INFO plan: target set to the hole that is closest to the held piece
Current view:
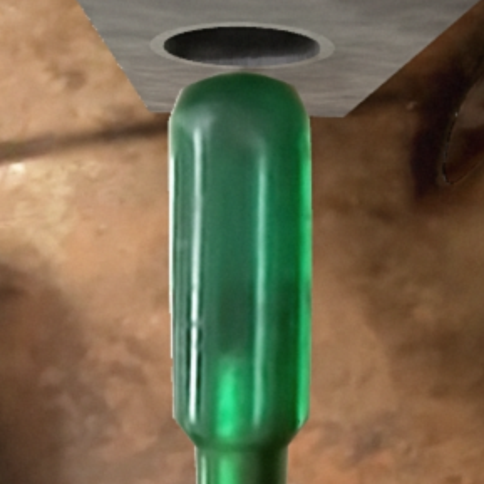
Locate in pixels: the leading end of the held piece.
(238, 75)
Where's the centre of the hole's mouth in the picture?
(242, 48)
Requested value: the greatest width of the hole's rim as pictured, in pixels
158 px
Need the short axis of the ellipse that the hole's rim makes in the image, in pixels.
40 px
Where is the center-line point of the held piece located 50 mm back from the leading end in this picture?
(240, 373)
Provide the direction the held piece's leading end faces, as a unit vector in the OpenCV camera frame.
[0.00, -1.00, 0.06]
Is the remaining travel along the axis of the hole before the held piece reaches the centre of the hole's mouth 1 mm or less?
no
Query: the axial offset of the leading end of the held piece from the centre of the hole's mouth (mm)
4 mm
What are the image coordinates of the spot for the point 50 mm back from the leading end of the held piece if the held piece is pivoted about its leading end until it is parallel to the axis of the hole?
(231, 371)
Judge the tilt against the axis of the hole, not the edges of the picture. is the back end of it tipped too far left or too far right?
right
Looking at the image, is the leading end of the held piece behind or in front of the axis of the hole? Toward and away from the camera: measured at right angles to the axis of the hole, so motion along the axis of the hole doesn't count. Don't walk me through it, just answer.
behind
